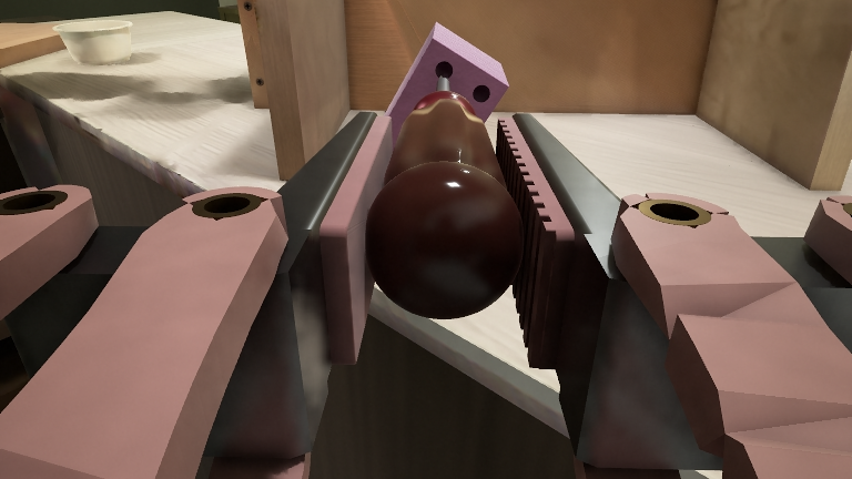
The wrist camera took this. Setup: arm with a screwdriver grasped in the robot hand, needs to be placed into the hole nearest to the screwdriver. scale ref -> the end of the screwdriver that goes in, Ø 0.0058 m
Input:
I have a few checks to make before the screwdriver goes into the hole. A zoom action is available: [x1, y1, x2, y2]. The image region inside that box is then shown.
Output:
[370, 0, 490, 120]
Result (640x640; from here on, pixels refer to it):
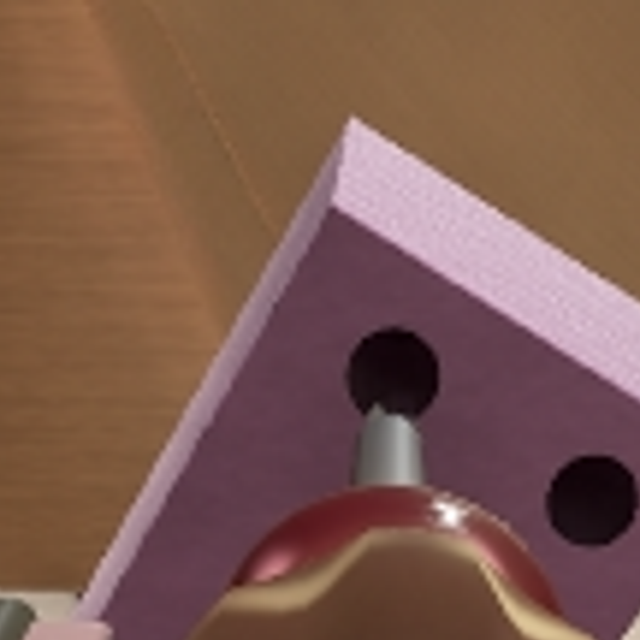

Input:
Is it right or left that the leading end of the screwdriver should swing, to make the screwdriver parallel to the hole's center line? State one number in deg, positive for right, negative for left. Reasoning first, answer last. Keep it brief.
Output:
Leading end at (388, 435)
50 mm back along its center line: (388, 522)
If it were straight, that would be at (375, 598)
The difference has a component of 11.2 px right
At about 13.65 px/mm, that's 11.2 / 13.65 = 0.8 mm
Its tail end leans asin(0.8 / 50) = 1° that way, so its leading end points left
Final answer: 1

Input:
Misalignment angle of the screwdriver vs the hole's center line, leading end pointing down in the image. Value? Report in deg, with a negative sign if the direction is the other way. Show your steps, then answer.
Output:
Leading end at (388, 435)
50 mm back along its center line: (388, 522)
If it were straight, that would be at (375, 598)
The difference has a component of 75.7 px up in the image
At about 13.58 px/mm, that's 75.7 / 13.58 = 5.6 mm
Its tail end leans asin(5.6 / 50) = 6° that way, so its leading end points down in the image
Final answer: 6

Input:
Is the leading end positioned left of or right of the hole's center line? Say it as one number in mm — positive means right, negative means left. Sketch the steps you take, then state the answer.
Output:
Leading end at (388, 435), hole at (392, 377)
Gap along the axis ≈ 14.8 mm
Pushed straight in, it lands at (390, 398)
Its miss has a component of 1.6 px left
Scale that way ≈ 10.65 px/mm
Offset = 1.6 / 10.65 = 0.2 mm
Final answer: -0.2

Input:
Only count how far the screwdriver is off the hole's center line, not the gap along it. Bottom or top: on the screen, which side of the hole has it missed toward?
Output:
bottom
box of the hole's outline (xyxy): [346, 328, 439, 424]
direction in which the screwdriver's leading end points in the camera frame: [0.03, -0.41, 0.91]
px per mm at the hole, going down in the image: 11.0
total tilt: 6°
